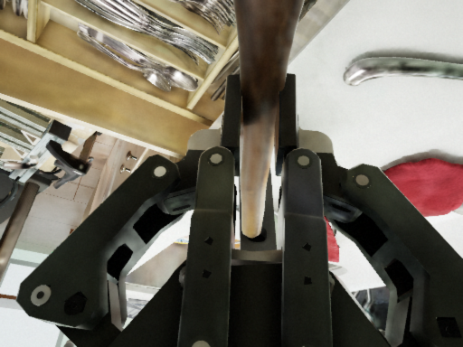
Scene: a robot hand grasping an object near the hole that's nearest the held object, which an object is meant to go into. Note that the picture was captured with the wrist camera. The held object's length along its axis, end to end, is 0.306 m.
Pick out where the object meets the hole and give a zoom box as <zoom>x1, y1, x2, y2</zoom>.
<zoom>210, 170, 310, 270</zoom>
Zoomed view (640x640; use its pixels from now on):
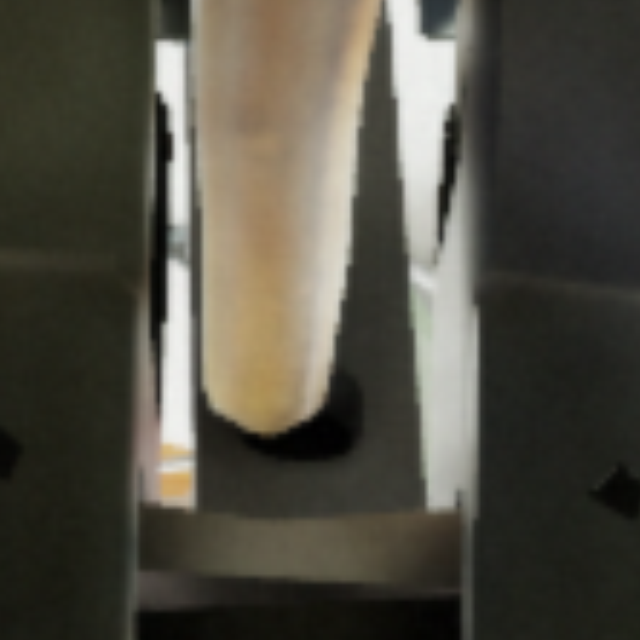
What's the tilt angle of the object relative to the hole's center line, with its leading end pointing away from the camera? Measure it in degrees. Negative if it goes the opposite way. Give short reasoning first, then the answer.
If it were straight, the object would be seen about 21° from end-on
It's seen about 19° from end-on
Its tail end leans 21 - 19 = 2° closer to the camera, so its leading end points farther from the camera
So: +2
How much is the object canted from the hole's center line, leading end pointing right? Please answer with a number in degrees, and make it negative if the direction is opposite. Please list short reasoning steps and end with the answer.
Leading end at [266, 386]
50 mm back along its center line: [275, 237]
If it were straight, that would be at [280, 229]
The difference has a component of 3.2 px left
At about 8.87 px/mm, that's 3.2 / 8.87 = 0.4 mm
Its tail end leans asin(0.4 / 50) = 0° that way
So: 0
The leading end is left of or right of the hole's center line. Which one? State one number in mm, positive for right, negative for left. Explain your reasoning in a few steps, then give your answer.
Leading end at [266, 386], hole at [299, 410]
Gap along the axis ≈ 0.3 mm
Pushed straight in, it lands at [265, 387]
Its miss has a component of 35.5 px left
Scale that way ≈ 7.54 px/mm
Offset = 35.5 / 7.54 = 4.7 mm
So: -4.7
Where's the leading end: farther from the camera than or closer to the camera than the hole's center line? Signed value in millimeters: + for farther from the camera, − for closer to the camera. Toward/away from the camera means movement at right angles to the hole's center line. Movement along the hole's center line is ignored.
+2.6
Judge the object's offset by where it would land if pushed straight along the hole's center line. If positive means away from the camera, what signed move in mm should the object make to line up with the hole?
-2.6 mm
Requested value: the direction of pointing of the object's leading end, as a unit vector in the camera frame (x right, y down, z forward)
[0.03, 0.48, 0.87]
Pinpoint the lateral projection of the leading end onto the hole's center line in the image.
[299, 409]
